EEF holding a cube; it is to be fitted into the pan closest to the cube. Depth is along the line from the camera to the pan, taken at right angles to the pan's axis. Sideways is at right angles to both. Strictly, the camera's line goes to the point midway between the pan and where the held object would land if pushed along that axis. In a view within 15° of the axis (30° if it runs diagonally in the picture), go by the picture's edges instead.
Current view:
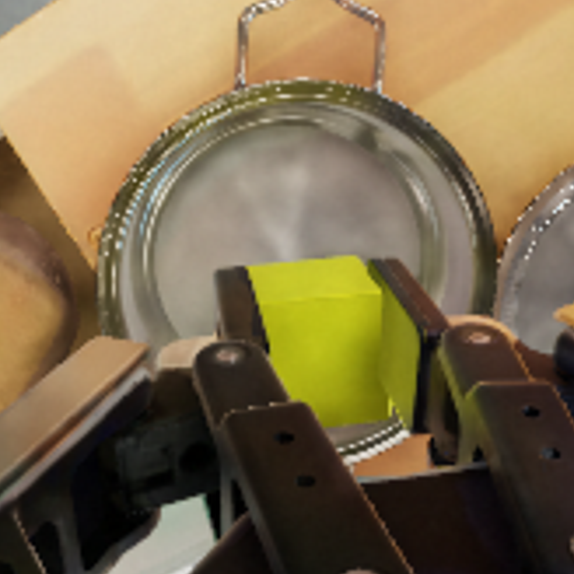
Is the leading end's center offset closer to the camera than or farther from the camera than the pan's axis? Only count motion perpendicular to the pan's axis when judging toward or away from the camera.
farther
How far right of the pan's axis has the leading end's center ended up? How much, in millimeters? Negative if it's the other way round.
-4.2
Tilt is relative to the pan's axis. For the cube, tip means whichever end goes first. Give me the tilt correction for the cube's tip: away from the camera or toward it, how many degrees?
Away from the camera, 4.5°
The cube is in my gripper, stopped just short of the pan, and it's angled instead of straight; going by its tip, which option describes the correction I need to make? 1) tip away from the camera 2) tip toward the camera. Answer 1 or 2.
1
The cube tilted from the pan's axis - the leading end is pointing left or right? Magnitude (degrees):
left, 1.0 degrees
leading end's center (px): (298, 320)
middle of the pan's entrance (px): (303, 288)
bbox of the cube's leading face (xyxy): [231, 254, 360, 383]
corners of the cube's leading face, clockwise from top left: (231, 266), (358, 254), (360, 370), (239, 383)
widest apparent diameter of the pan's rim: 393 px
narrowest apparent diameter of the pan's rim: 375 px
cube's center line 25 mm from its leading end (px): (319, 363)
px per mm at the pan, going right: 4.1
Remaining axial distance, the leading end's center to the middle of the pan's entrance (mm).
Can't tell exactly at this size: roughly 0 to 21 mm. A closer look would help.
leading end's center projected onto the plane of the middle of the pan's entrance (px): (293, 308)
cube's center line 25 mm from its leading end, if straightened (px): (313, 355)
